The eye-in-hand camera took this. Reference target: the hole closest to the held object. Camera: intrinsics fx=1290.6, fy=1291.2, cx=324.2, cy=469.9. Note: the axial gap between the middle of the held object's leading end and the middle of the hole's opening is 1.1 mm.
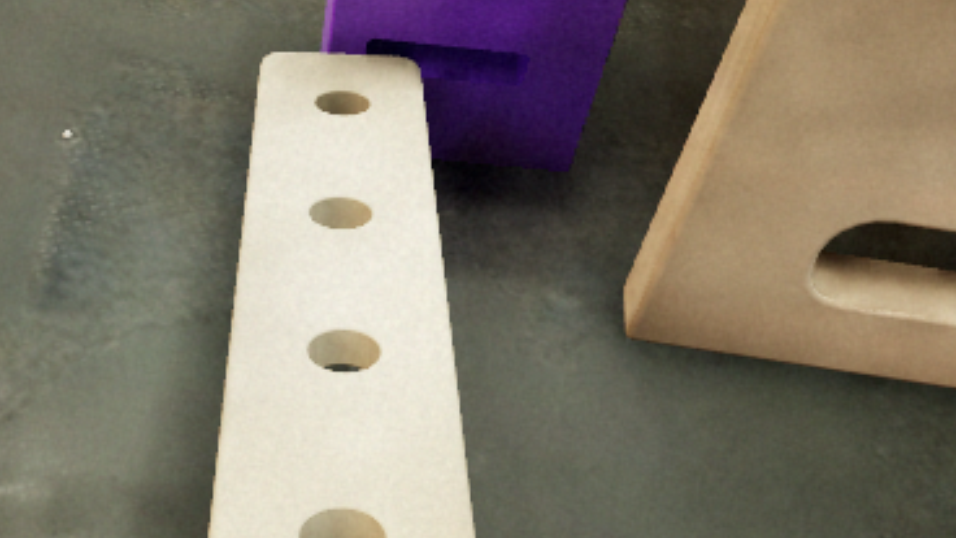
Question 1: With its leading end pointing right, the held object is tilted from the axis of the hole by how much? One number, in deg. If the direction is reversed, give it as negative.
-2

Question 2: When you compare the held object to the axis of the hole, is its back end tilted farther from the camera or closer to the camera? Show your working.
Leading end at (338, 67)
50 mm back along its center line: (338, 200)
If it were straight, that would be at (332, 258)
The difference has a component of 51.9 px closer to the camera
At about 4.41 px/mm, that's 51.9 / 4.41 = 11.8 mm
Its back end leans asin(11.8 / 50) = 14° that way, so its leading end points farther from the camera
Answer: Closer

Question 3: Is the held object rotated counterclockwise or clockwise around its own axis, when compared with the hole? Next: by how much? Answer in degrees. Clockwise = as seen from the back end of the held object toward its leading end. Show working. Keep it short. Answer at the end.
Across its leading end, its midline runs from (268, 65) to (408, 69)
Matched to the hole, that would run from (268, 60) to (407, 74)
So it's rolled about 4° counterclockwise
Answer: Counterclockwise, 4°

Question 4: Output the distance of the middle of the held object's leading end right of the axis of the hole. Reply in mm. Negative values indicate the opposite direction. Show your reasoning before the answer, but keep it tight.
Leading end at (338, 67), hole at (445, 62)
Gap along the axis ≈ 1.1 mm
Pushed straight in, it lands at (338, 63)
Its miss has a component of 107.4 px left
Scale that way ≈ 5.26 px/mm
Offset = 107.4 / 5.26 = 20.4 mm
Answer: -20.4
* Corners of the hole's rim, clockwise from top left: (367, 37), (530, 54), (521, 87), (362, 70)
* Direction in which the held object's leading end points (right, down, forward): [0.01, -0.66, 0.75]
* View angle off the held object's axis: 24°
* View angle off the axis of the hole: 38°
